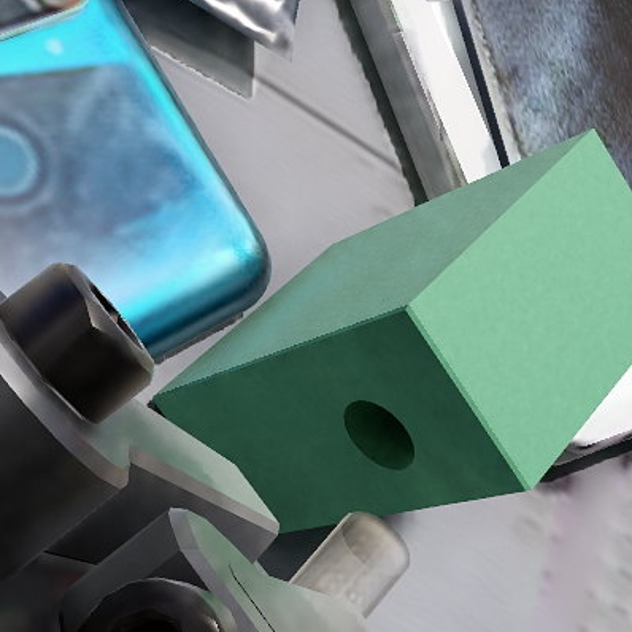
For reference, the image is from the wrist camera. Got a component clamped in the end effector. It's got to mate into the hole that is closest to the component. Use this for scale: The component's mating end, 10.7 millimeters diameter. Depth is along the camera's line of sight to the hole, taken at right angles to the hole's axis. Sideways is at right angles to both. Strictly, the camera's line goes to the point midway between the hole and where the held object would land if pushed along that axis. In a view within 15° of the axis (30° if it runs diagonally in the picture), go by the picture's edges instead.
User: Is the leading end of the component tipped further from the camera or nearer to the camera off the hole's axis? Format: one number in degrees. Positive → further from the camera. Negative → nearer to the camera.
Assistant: 4

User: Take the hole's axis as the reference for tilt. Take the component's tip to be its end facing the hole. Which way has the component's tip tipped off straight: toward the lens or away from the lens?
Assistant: Away from the lens, by 4°.

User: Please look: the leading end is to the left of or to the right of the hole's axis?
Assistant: Right

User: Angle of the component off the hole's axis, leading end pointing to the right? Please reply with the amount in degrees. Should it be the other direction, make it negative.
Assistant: -1
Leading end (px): (375, 543)
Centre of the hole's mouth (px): (378, 435)
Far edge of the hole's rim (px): (363, 453)
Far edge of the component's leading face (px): (359, 560)
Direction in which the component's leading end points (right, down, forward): [0.51, -0.53, 0.67]
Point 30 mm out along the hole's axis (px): (240, 579)
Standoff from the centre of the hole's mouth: 13 mm
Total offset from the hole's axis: 10 mm
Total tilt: 4°
